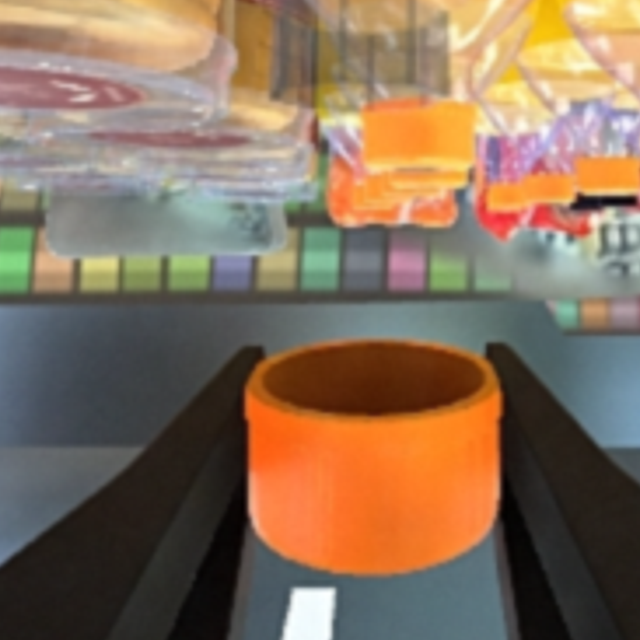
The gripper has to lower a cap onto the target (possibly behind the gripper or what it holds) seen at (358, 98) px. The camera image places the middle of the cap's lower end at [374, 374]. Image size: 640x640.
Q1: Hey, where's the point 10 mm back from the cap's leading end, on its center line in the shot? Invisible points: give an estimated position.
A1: [374, 459]

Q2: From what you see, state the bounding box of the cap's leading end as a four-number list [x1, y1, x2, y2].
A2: [244, 339, 502, 422]

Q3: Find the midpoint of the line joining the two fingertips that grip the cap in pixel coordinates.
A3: [375, 379]

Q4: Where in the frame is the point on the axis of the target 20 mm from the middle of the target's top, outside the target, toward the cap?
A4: [355, 241]

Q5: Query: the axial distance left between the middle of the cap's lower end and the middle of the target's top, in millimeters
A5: 35.8

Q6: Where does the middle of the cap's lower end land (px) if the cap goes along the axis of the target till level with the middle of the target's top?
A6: [377, 89]

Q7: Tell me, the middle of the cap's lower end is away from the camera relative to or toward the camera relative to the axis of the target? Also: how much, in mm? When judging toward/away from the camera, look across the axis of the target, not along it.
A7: Can't tell exactly from this view: somewhere between 14.0 mm toward and 1.0 mm toward. A closer look or another angle would help.

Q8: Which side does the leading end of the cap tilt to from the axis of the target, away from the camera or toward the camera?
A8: toward

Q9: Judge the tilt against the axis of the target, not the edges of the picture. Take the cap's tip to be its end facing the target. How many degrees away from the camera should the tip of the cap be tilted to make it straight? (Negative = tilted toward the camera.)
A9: 8°

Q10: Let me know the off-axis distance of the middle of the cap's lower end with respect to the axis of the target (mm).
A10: 7.7
